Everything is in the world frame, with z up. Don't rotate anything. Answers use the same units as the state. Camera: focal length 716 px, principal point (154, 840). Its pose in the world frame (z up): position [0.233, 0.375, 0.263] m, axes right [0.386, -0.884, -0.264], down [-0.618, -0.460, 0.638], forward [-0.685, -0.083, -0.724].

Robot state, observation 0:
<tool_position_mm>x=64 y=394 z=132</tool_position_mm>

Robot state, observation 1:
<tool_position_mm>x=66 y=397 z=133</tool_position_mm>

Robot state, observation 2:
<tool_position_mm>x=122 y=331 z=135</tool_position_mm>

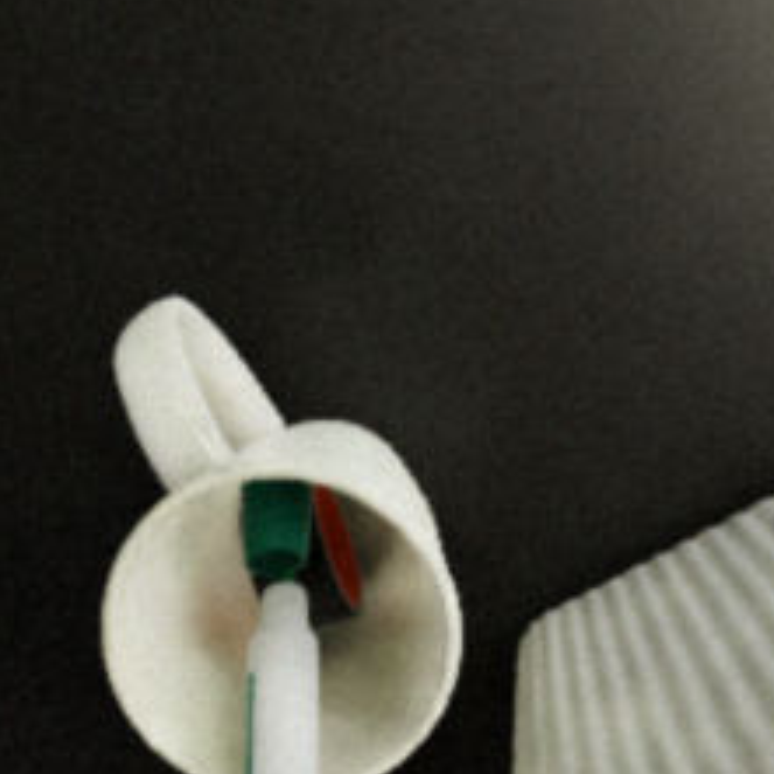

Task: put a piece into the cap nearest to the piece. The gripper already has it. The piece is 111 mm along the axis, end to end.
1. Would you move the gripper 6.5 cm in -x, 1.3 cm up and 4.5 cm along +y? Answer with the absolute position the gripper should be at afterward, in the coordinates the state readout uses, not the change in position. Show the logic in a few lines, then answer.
Now at x=122 y=331 z=135
Move by x=-65 y=45 z=13
x: 122 - 65 = 57
y: 331 + 45 = 376
z: 135 + 13 = 148
So: x=57 y=376 z=148
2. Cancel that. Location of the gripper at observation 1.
x=66 y=397 z=133
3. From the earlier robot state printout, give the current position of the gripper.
x=122 y=331 z=135
